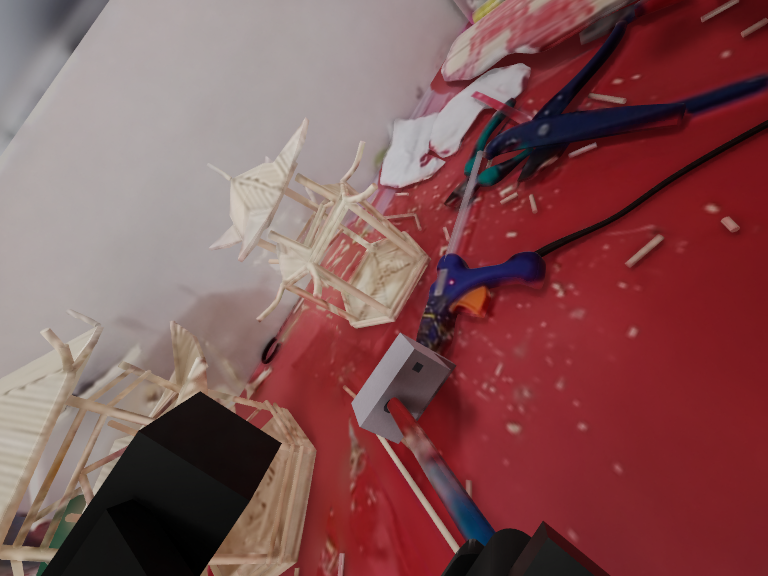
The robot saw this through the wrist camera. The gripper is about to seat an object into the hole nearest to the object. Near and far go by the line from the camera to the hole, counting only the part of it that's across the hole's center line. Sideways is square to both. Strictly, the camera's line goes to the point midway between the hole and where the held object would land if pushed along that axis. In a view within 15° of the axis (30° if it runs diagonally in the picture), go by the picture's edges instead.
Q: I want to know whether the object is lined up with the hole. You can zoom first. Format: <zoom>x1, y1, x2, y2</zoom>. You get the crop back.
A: <zoom>350, 350, 450, 450</zoom>
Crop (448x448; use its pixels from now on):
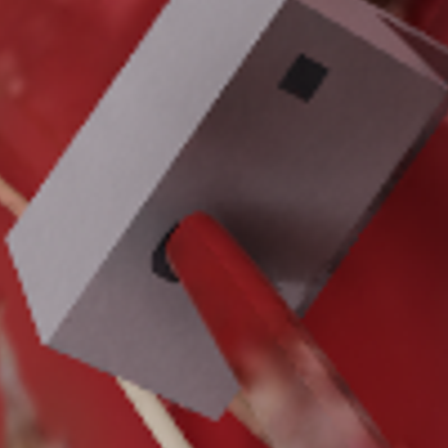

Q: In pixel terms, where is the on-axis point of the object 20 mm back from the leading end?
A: (246, 317)

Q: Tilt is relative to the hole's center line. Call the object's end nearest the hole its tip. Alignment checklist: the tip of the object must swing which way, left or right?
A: right

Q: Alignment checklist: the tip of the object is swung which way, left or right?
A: left

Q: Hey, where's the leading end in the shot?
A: (192, 238)

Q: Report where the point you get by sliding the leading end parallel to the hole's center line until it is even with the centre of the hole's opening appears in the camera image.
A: (184, 224)

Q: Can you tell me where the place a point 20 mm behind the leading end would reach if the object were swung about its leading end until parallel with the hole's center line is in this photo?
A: (233, 314)

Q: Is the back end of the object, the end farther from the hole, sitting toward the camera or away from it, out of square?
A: Away from it

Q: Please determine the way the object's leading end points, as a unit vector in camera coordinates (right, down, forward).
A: [-0.37, -0.27, 0.89]

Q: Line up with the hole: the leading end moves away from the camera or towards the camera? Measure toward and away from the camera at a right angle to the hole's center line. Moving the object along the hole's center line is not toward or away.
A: Away

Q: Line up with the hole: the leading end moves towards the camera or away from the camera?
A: Away

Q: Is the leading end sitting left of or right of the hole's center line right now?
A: Right

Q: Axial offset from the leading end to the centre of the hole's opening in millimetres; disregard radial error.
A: 4.2 mm

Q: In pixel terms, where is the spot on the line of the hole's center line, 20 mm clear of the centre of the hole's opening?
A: (223, 325)

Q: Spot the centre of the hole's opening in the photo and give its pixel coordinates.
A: (183, 250)
